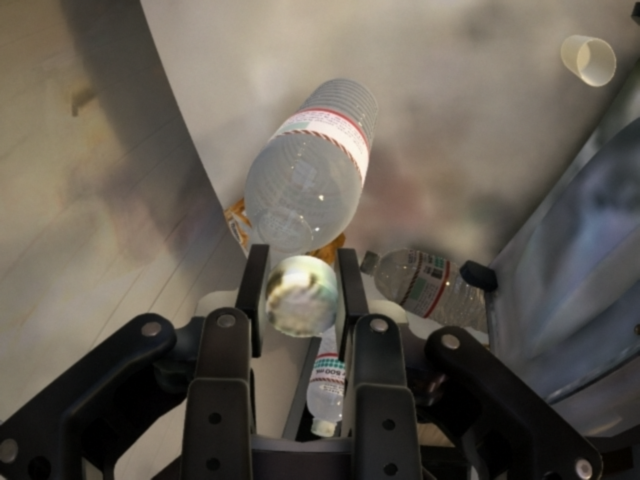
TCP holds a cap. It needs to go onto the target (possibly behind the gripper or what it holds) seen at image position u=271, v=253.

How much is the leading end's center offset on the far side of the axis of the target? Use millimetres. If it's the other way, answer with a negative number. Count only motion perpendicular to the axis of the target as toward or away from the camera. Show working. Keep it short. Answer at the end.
Leading end at (302, 287), target at (271, 253)
Gap along the axis ≈ 19.9 mm
Pushed straight on, it lands at (315, 251)
Its miss has a component of 18.5 px nearer to the camera
Scale that way ≈ 1.56 px/mm
Offset = 18.5 / 1.56 = 11.9 mm
Final answer: -11.9
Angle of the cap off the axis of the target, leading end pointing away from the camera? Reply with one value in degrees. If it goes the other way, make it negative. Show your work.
If it were straight, the cap would be seen about 54° from end-on
It's seen about 32° from end-on
Its back end leans 54 - 32 = 22° nearer to the camera, so its leading end points further from the camera
Final answer: +22
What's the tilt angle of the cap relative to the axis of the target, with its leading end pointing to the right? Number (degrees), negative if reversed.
-7
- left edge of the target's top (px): (246, 242)
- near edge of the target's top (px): (277, 235)
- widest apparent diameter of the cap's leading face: 72 px
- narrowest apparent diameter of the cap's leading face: 61 px
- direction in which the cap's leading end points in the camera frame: [-0.03, -0.40, 0.91]
